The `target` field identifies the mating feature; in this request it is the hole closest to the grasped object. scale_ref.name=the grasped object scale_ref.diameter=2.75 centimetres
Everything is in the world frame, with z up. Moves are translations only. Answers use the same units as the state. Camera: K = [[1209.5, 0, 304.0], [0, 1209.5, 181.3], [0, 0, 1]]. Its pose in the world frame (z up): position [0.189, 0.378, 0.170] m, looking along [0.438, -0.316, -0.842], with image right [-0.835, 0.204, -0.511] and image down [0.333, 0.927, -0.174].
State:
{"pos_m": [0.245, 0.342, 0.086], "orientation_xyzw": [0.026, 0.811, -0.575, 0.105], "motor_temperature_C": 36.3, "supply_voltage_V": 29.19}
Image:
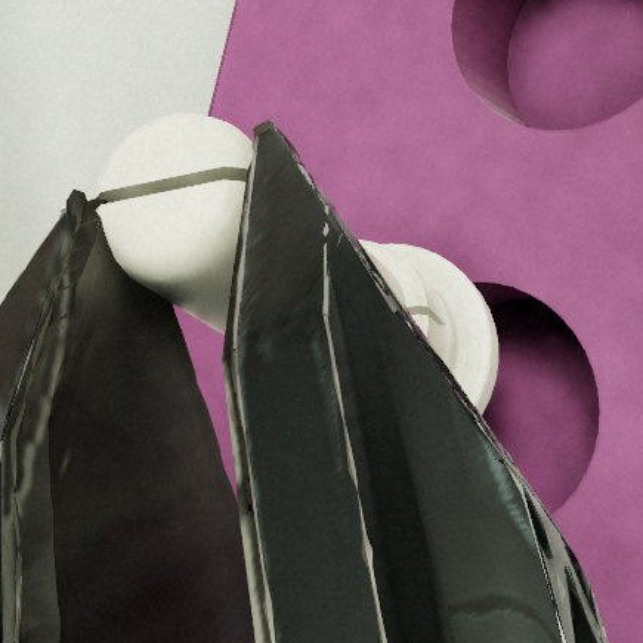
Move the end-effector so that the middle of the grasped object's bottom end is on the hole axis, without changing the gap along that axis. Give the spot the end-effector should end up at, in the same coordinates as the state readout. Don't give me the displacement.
[0.238, 0.349, 0.086]

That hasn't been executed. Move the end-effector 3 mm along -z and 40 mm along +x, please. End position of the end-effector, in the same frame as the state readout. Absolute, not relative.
[0.285, 0.342, 0.083]
